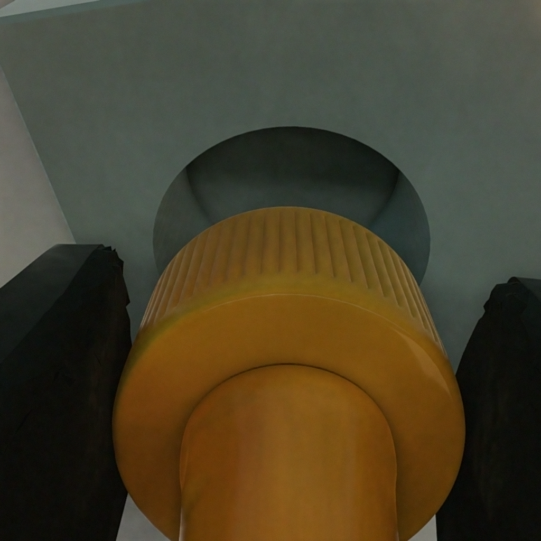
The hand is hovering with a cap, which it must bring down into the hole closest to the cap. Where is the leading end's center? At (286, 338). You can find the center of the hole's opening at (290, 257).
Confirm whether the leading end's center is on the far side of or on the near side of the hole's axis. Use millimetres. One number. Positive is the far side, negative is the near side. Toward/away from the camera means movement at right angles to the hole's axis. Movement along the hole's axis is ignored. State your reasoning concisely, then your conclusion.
Leading end at (286, 338), hole at (290, 257)
Gap along the axis ≈ 16.2 mm
Pushed straight in, it lands at (288, 257)
Its miss has a component of 0.0 px to the near side
Scale that way ≈ 6.02 px/mm
Offset = 0.0 / 6.02 = 0.0 mm
So: 0.0
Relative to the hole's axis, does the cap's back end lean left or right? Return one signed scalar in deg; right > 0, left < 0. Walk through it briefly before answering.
Leading end at (286, 338)
20 mm back along its center line: (287, 453)
If it were straight, that would be at (282, 498)
The difference has a component of 4.2 px right
At about 11.92 px/mm, that's 4.2 / 11.92 = 0.4 mm
Its back end leans asin(0.4 / 20) = 1° that way, so its leading end points left
So: +1
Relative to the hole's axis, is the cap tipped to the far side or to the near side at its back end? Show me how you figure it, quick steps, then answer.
If it were straight, the cap would be seen about 43° from end-on
It's seen about 28° from end-on
Its back end leans 43 - 28 = 15° to the near side, so its leading end points to the far side
So: Near side
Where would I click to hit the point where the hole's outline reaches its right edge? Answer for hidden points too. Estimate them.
(428, 260)
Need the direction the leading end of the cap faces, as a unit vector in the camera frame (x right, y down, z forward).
[0.02, -0.36, 0.93]
